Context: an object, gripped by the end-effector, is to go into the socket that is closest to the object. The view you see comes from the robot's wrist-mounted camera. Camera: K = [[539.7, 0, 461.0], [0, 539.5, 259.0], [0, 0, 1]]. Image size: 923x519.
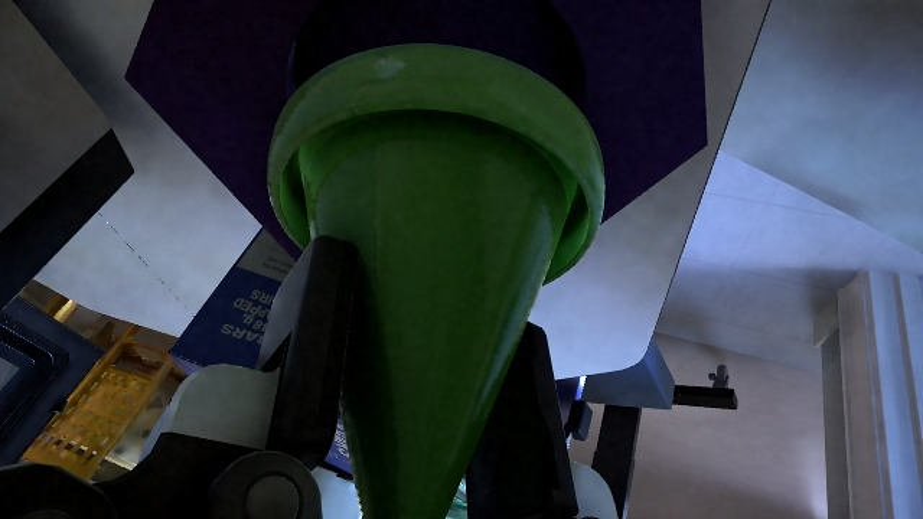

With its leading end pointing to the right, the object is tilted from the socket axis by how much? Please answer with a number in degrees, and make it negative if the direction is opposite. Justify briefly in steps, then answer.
Leading end at (439,179)
50 mm back along its center line: (415,401)
If it were straight, that would be at (443,381)
The difference has a component of 28.9 px to the left
At about 6.1 px/mm, that's 28.9 / 6.1 = 4.7 mm
Its tail end leans asin(4.7 / 50) = 5° that way, so its leading end points to the right
Final answer: 5

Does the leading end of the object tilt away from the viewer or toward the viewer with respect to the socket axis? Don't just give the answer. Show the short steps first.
Leading end at (439,179)
50 mm back along its center line: (415,401)
If it were straight, that would be at (443,381)
The difference has a component of 23.4 px away from the viewer
At about 2.99 px/mm, that's 23.4 / 2.99 = 7.8 mm
Its tail end leans asin(7.8 / 50) = 9° that way, so its leading end points toward the viewer
Final answer: toward

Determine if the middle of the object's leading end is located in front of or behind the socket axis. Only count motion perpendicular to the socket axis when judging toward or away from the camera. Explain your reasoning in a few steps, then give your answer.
Leading end at (439,179), socket at (438,115)
Gap along the axis ≈ 27.3 mm
Pushed straight in, it lands at (437,110)
Its miss has a component of 4.7 px toward the viewer
Scale that way ≈ 3.41 px/mm
Offset = 4.7 / 3.41 = 1.4 mm
Final answer: in front
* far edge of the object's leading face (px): (442,265)
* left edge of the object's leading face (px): (281,170)
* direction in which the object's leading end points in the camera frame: [0.06, -0.84, 0.55]
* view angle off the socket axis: 33 degrees
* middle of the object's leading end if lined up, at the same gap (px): (440,184)
